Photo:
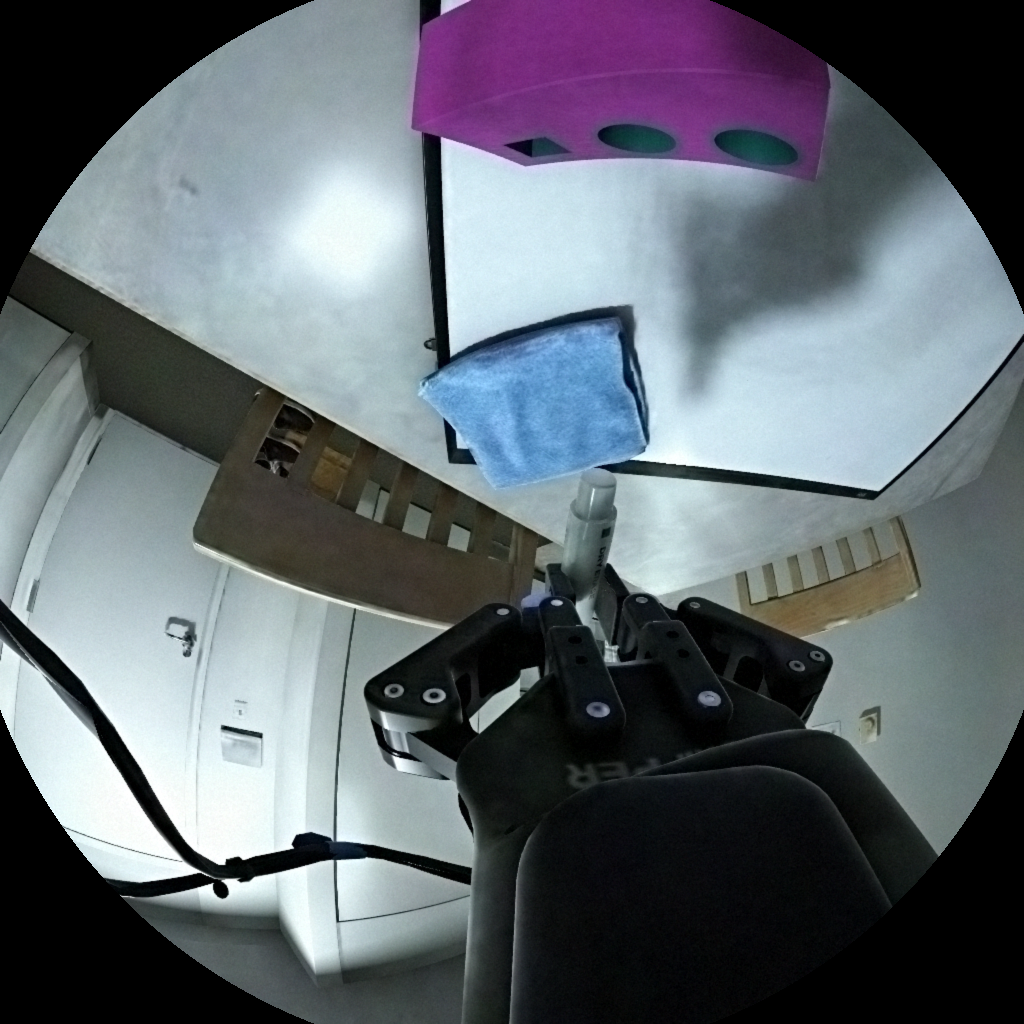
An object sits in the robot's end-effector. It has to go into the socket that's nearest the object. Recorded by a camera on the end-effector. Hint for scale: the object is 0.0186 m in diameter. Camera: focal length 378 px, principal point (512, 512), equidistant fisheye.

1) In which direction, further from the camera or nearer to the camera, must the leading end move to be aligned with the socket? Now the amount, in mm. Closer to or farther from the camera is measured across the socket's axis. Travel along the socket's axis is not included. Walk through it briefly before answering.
Leading end at (599, 476), socket at (636, 139)
Gap along the axis ≈ 113.0 mm
Pushed straight in, it lands at (636, 139)
Its miss has a component of 0.3 px nearer to the camera
Scale that way ≈ 1.19 px/mm
Offset = 0.3 / 1.19 = 0.3 mm
So: 0.3 mm further
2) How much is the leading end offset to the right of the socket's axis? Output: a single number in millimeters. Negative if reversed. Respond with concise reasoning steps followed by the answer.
Leading end at (599, 476), socket at (636, 139)
Gap along the axis ≈ 113.0 mm
Pushed straight in, it lands at (636, 139)
Its miss has a component of 0.8 px to the left
Scale that way ≈ 3.49 px/mm
Offset = 0.8 / 3.49 = 0.2 mm
So: -0.2
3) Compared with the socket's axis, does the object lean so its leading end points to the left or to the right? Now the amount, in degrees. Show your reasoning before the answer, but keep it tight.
Leading end at (599, 476)
50 mm back along its center line: (581, 575)
If it were straight, that would be at (578, 579)
The difference has a component of 1.9 px to the right
At about 2.32 px/mm, that's 1.9 / 2.32 = 0.8 mm
Its rear end leans asin(0.8 / 50) = 1° that way, so its leading end points to the left
So: 1 degree left
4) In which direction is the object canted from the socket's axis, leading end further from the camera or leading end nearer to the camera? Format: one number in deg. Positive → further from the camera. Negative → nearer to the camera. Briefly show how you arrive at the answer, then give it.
If it were straight, the object would be seen about 117° from end-on
It's seen about 121° from end-on
Its rear end leans 121 - 117 = 4° further from the camera, so its leading end points nearer to the camera
So: -4
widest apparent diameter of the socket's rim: 79 px
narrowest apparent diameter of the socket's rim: 27 px
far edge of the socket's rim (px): (636, 152)
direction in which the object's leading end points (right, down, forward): [0.01, -0.80, -0.60]
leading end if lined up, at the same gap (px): (599, 476)
